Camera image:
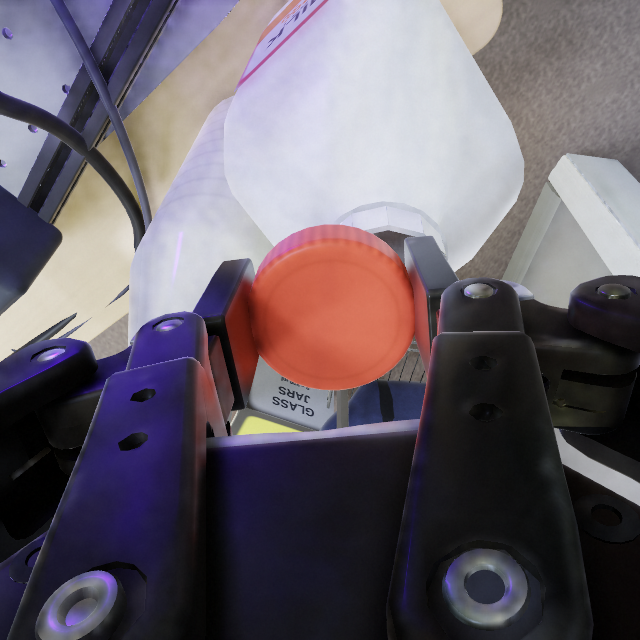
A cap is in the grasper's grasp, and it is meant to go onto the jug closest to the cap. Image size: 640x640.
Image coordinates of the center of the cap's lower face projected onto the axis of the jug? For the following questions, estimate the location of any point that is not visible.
[385, 298]
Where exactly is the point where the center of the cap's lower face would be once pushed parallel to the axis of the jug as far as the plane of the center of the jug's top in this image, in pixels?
[332, 282]
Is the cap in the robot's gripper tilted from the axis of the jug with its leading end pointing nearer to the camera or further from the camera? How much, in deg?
13 deg further
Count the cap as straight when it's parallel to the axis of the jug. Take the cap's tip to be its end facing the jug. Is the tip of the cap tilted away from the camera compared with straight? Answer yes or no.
yes
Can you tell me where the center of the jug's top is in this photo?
[383, 282]
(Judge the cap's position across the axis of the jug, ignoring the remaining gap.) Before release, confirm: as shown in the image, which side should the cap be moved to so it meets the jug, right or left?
Right
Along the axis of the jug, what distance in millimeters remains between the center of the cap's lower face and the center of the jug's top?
7 mm
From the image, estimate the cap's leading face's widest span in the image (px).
157
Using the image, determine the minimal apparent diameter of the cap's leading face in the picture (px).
141
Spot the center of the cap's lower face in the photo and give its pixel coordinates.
[331, 298]
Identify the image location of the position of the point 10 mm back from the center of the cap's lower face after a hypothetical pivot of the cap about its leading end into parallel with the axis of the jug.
[331, 325]
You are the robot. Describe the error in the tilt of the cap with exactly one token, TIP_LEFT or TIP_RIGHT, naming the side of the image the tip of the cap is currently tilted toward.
TIP_LEFT
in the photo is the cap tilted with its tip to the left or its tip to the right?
left
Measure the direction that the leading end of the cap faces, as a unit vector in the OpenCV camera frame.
[0.02, -0.48, 0.88]
